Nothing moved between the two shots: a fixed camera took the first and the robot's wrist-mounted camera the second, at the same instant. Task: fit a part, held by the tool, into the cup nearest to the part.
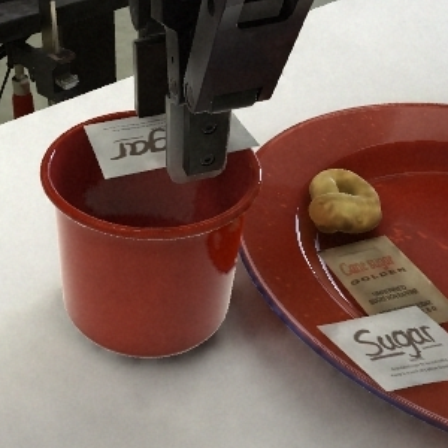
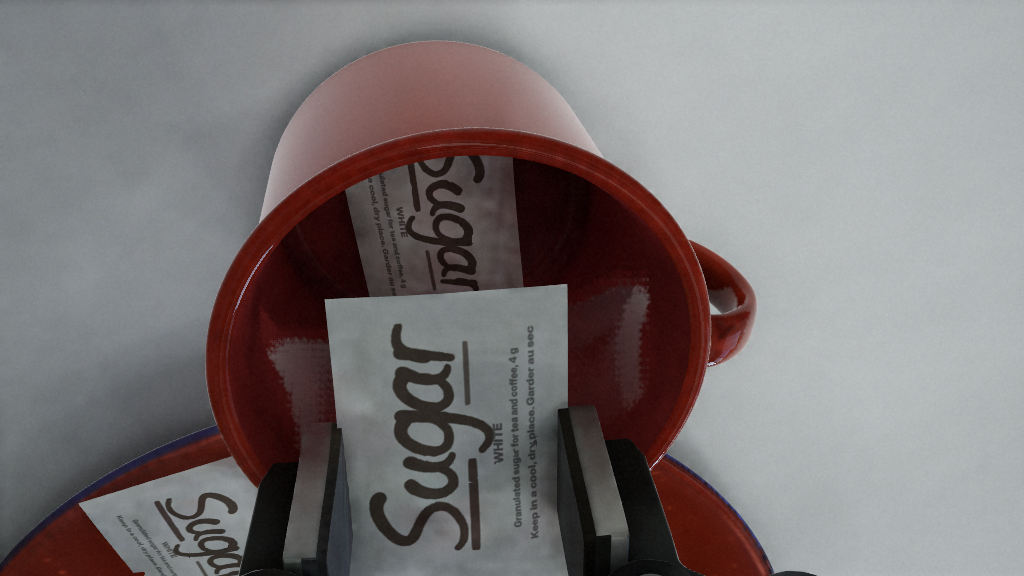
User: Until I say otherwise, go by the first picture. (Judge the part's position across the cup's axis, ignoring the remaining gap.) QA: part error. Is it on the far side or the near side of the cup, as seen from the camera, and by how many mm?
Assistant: Near side, 1.8 mm

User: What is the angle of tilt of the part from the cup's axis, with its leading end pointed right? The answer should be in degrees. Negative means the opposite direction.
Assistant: 4

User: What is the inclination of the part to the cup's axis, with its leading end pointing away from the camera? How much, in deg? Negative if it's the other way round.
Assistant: 1
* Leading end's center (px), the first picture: (162, 139)
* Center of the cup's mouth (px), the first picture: (150, 162)
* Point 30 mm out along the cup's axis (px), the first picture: (152, 98)
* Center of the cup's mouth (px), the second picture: (468, 375)
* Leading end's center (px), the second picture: (458, 436)
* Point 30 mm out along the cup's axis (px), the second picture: (491, 485)
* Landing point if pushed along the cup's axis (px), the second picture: (451, 393)
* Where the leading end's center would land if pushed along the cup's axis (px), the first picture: (161, 165)
